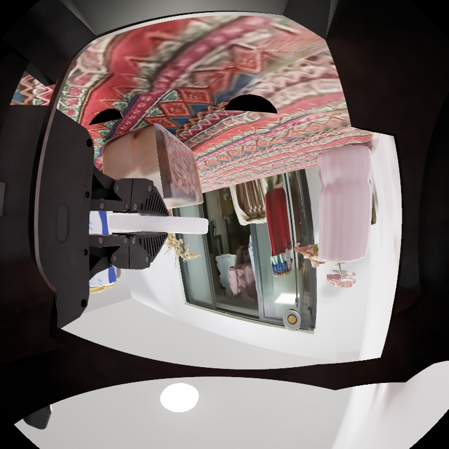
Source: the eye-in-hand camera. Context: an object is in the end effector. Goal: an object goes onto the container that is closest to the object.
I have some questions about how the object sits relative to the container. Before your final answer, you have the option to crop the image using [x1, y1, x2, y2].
[50, 100, 240, 290]
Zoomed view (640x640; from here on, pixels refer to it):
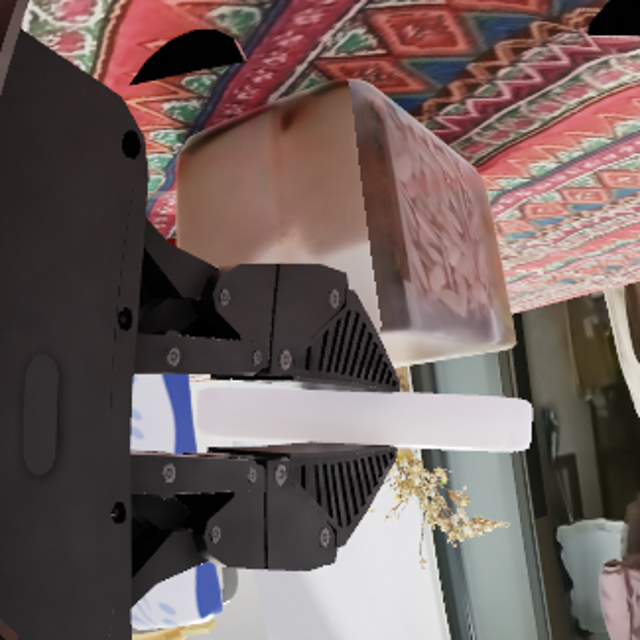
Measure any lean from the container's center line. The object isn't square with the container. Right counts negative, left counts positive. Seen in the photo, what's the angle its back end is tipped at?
9.6°
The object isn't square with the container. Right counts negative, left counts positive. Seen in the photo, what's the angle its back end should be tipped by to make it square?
-9.6°
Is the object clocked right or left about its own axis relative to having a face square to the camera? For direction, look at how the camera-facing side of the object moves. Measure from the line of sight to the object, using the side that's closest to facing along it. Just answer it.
left
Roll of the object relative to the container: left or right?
right
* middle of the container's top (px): [371, 357]
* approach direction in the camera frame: [-0.13, -0.99, -0.03]
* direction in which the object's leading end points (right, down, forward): [0.03, -1.00, 0.03]
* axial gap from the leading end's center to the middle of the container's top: 20.7 mm
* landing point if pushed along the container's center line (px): [370, 352]
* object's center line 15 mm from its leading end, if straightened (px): [380, 434]
